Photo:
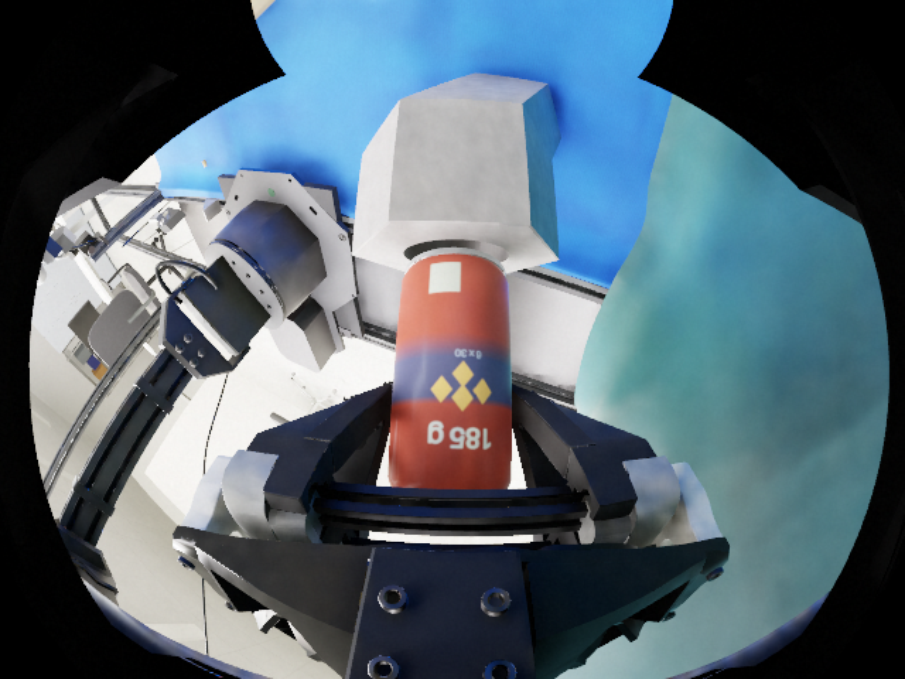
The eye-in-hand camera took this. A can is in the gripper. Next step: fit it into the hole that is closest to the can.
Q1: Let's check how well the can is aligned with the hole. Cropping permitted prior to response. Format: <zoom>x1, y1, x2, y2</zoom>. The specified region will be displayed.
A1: <zoom>250, 170, 600, 520</zoom>
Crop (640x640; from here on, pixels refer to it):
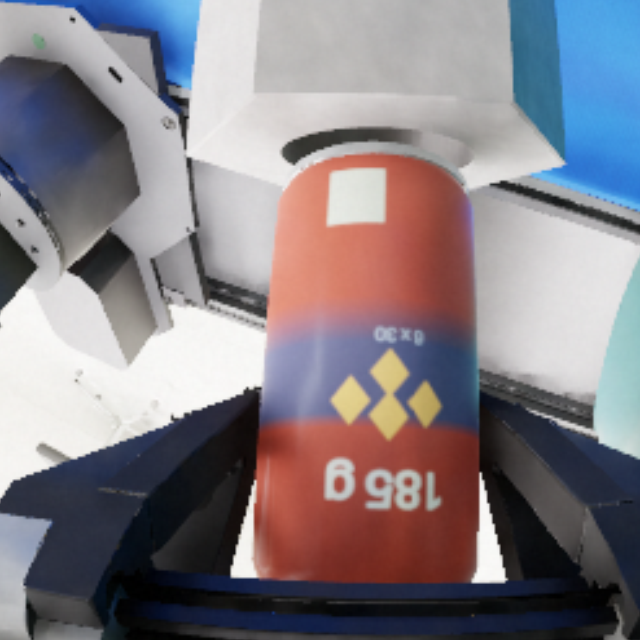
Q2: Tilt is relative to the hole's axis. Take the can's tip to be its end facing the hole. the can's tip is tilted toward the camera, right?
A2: no
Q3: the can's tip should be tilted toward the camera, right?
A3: yes
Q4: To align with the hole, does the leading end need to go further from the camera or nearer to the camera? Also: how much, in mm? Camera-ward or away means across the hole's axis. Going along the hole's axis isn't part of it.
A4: Can't tell exactly from this view: probably between 6.0 mm nearer and 5.0 mm further. A closer look or another angle would help.
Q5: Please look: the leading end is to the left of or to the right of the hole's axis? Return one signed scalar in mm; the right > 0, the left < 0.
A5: -0.3
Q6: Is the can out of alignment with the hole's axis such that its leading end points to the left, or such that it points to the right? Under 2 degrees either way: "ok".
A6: ok
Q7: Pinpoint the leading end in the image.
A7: (375, 193)
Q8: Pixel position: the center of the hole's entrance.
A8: (377, 156)
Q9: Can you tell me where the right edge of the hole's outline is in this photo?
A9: (473, 159)
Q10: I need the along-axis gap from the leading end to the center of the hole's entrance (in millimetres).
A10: 10.5 mm
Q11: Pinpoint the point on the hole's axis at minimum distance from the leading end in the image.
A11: (376, 193)
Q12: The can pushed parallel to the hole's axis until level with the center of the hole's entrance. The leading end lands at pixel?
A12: (376, 157)
